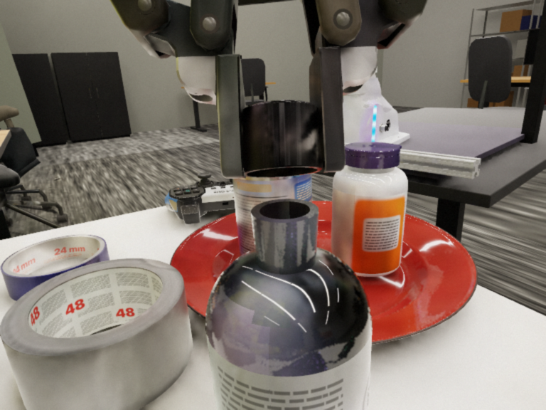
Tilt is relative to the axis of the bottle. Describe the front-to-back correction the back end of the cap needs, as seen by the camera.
Leaning toward the camera
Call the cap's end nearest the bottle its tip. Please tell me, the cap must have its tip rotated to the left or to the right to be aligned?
To the left.
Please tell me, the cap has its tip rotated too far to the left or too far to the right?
Too far to the right.
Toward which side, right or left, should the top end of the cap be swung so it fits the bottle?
right
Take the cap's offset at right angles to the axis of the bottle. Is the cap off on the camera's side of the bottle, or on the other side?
the other side
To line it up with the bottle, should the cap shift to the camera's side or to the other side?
the camera's side
